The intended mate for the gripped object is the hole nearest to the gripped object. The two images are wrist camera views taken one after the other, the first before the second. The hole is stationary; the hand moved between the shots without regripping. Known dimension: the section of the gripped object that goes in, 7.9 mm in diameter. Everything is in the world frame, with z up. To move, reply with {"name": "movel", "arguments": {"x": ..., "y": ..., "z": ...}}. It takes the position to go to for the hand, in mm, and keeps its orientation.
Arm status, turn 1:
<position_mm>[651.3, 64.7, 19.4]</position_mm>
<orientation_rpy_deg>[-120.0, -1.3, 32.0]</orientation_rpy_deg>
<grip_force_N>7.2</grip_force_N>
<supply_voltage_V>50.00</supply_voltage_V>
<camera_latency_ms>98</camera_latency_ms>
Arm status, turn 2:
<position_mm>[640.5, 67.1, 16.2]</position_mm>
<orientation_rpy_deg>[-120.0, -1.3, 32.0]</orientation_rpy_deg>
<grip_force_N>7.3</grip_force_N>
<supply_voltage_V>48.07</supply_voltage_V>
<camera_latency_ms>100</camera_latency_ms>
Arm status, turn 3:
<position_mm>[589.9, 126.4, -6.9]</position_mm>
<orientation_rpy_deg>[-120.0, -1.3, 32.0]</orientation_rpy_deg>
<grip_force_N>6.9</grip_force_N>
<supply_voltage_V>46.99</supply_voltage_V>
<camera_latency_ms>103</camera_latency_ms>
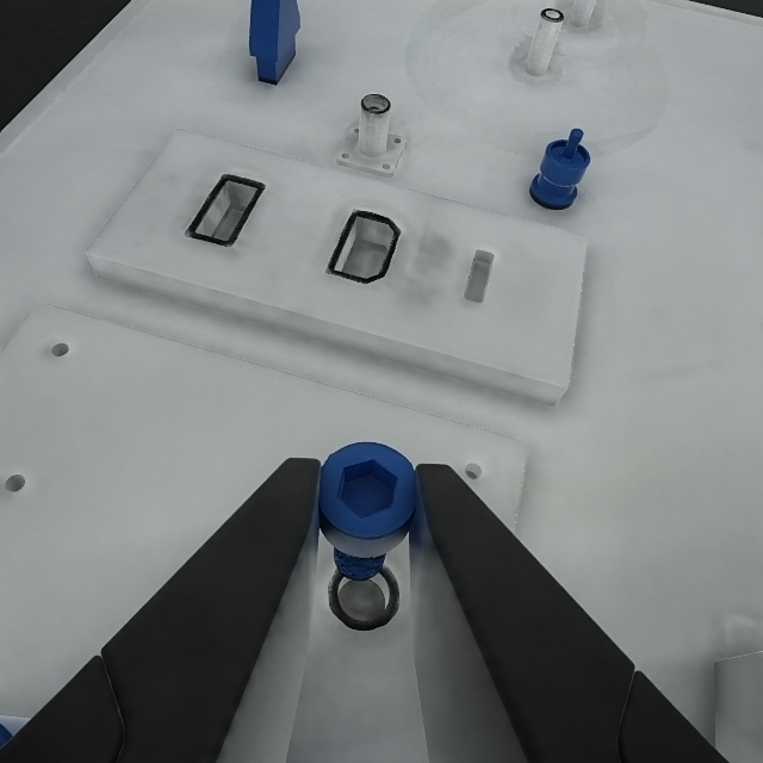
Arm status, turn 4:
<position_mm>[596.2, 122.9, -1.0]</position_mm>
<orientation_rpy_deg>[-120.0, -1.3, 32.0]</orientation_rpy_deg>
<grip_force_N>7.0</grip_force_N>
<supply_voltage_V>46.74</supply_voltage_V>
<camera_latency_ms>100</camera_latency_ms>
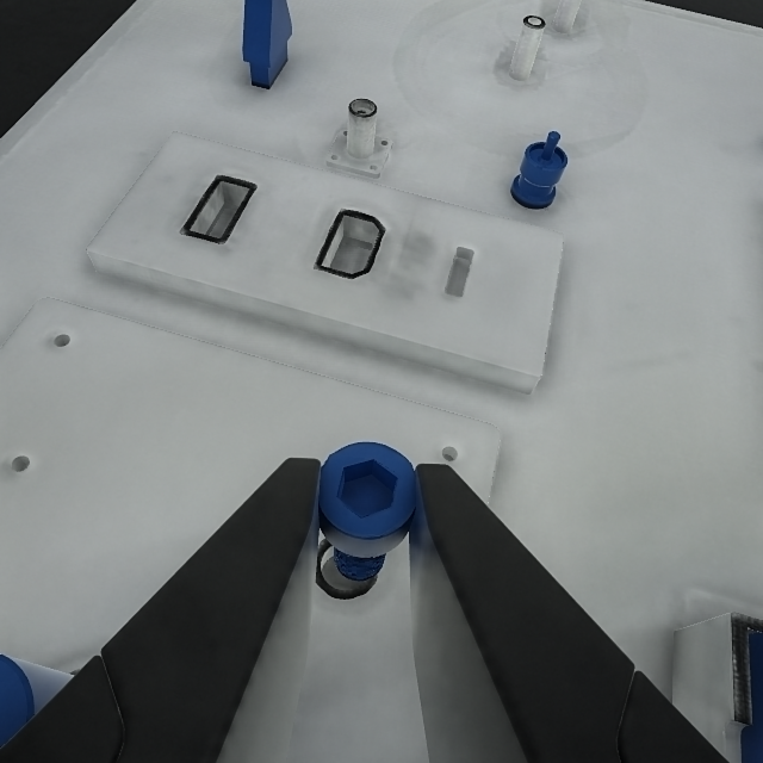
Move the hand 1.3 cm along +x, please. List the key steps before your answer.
Now at [596.2, 122.9, -1.0]
Move by [13.0, 0.0, 0.0]
x: 596.2 + 13.0 = 609.2
y: 122.9 + 0.0 = 122.9
z: -1.0 + 0.0 = -1.0
Answer: {"name": "movel", "arguments": {"x": 609.2, "y": 122.9, "z": -1.0}}

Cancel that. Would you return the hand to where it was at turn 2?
{"name": "movel", "arguments": {"x": 640.5, "y": 67.1, "z": 16.2}}

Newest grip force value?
7.0 N
